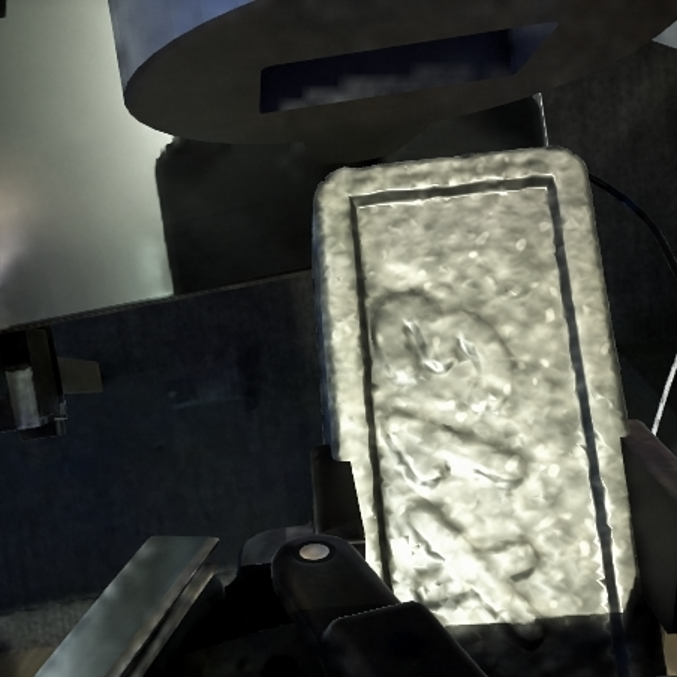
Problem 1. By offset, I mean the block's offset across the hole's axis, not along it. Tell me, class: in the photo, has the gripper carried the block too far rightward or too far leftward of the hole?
It has carried it too far rightward.
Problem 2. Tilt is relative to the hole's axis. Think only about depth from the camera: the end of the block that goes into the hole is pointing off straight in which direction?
Away from the camera
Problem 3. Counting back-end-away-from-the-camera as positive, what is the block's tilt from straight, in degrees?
-20 degrees
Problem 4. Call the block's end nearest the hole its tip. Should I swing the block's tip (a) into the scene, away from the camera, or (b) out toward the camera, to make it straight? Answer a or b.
b
